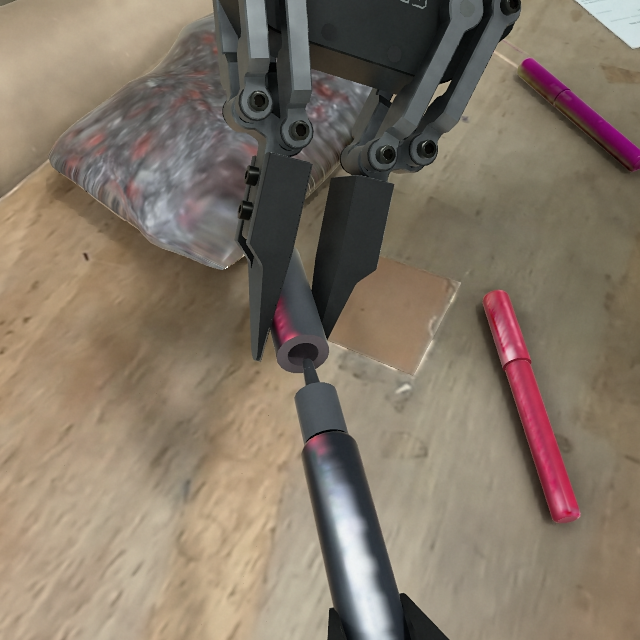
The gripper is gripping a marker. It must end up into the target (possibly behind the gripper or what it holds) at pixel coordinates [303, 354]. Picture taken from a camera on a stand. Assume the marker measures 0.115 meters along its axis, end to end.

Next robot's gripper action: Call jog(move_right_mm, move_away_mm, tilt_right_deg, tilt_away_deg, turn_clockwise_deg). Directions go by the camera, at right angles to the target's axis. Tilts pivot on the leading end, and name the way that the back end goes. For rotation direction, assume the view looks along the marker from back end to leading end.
jog(-0.5, 0.1, 1, -5, 0)
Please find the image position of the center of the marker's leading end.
[306, 361]
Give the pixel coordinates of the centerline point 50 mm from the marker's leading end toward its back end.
[347, 525]
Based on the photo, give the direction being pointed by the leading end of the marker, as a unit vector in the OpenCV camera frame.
[-0.20, -0.71, 0.67]
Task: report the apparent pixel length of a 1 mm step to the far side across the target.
2.4
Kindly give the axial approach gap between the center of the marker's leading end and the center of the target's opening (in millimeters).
3 mm
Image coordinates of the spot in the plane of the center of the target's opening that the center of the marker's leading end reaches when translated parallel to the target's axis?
[304, 353]
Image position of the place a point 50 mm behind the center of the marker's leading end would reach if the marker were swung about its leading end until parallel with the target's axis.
[349, 515]
